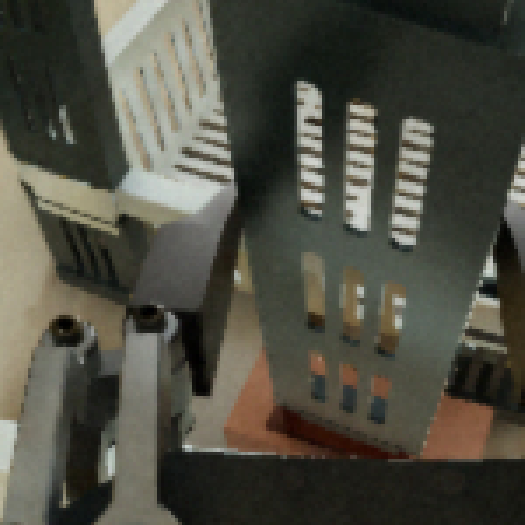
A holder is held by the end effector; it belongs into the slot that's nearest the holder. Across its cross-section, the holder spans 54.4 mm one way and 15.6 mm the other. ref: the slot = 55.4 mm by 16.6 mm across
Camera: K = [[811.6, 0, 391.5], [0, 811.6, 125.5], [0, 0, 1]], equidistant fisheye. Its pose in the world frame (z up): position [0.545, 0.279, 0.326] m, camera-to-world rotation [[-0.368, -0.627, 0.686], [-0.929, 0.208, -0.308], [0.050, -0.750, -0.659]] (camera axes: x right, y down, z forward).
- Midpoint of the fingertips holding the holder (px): (367, 181)
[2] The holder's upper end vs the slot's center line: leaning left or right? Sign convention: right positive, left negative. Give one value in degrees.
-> 0.5
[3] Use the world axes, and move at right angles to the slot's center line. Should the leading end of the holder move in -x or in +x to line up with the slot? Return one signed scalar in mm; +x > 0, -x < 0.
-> 2.0
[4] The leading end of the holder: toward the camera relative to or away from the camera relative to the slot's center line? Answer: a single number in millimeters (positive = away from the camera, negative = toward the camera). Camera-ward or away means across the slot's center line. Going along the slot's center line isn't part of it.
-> -0.4
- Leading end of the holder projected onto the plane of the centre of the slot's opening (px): (353, 434)
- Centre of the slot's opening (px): (340, 432)
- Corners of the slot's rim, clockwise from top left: (280, 393), (417, 435), (404, 473), (264, 428)
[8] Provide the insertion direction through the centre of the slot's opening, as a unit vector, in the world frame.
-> [0.00, 0.00, -1.00]
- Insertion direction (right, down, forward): [-0.05, 0.75, 0.66]
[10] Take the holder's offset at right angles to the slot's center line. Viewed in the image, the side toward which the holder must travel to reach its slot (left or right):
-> Left
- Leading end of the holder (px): (353, 426)
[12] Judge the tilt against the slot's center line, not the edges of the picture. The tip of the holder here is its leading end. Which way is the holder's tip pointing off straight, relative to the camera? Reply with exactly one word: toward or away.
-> away
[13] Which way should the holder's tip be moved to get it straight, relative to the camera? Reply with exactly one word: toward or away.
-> toward
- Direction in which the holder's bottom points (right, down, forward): [-0.06, 0.63, 0.78]
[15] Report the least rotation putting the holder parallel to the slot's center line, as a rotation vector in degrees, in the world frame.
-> [3, 9, 0]
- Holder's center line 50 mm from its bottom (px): (356, 379)
